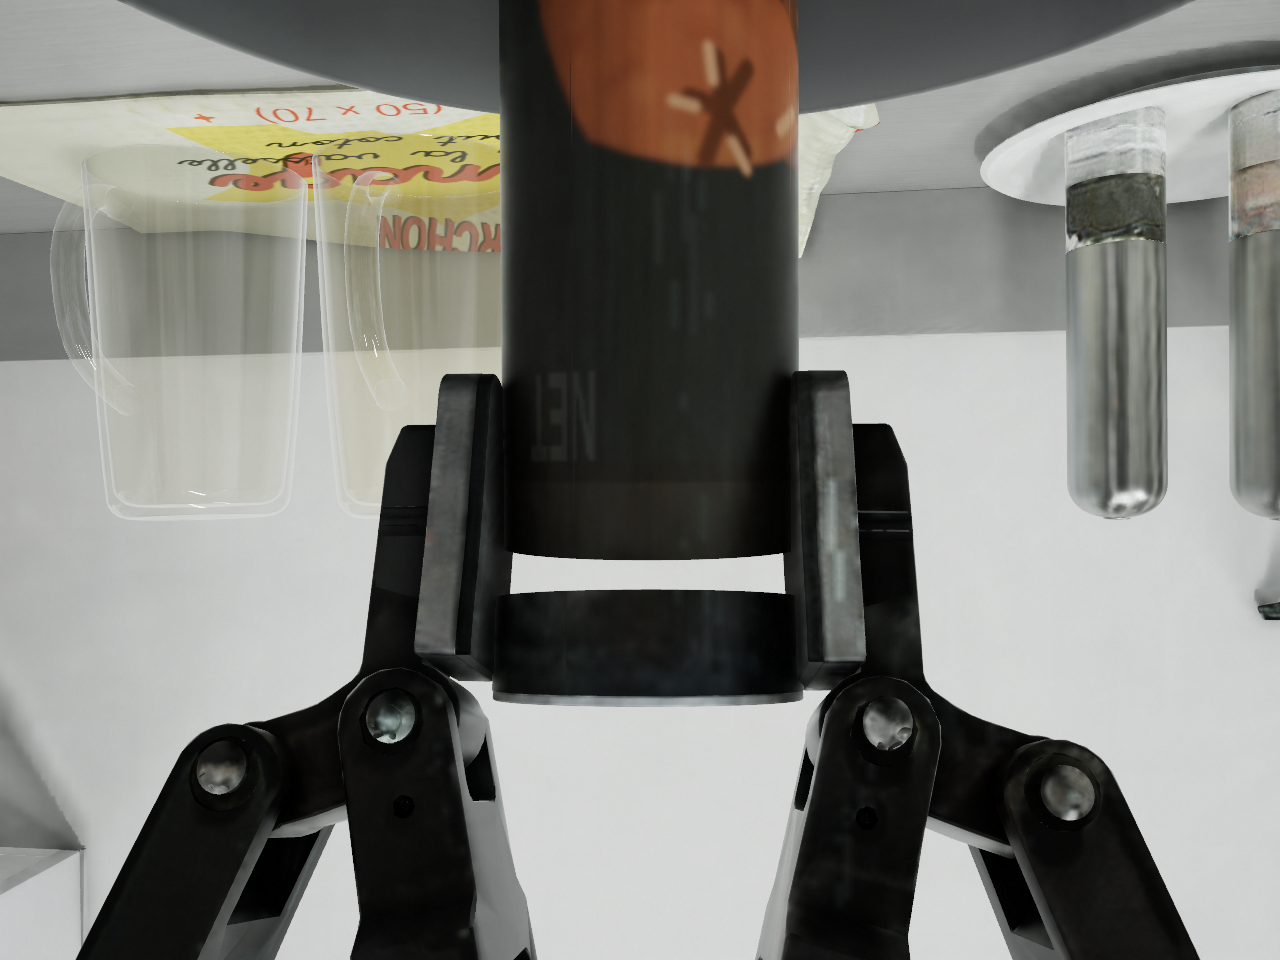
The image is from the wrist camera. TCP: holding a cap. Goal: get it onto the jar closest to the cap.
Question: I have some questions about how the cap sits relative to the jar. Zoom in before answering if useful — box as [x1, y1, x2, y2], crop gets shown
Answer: [210, 280, 830, 900]
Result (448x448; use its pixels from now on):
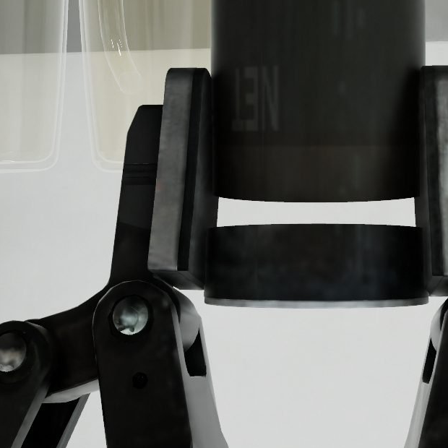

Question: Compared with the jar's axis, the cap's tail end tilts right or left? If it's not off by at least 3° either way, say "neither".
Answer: neither

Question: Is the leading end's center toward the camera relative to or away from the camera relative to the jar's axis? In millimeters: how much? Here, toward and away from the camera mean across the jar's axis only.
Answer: Unclear from this view: probably between 9.0 mm toward and 2.0 mm away. A closer look or another angle would help.

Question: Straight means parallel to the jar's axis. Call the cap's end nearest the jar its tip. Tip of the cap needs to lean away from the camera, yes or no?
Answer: No

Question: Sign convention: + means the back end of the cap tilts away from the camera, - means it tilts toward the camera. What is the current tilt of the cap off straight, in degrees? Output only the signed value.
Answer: -10
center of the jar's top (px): [318, 193]
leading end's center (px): [316, 230]
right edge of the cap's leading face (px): [426, 230]
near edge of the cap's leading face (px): [316, 223]
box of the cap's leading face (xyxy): [206, 223, 426, 235]
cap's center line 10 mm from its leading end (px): [316, 285]
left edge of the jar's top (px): [211, 194]
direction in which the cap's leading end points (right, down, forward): [0.00, -0.99, 0.17]
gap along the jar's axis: 6.5 mm
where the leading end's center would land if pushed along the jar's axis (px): [315, 194]
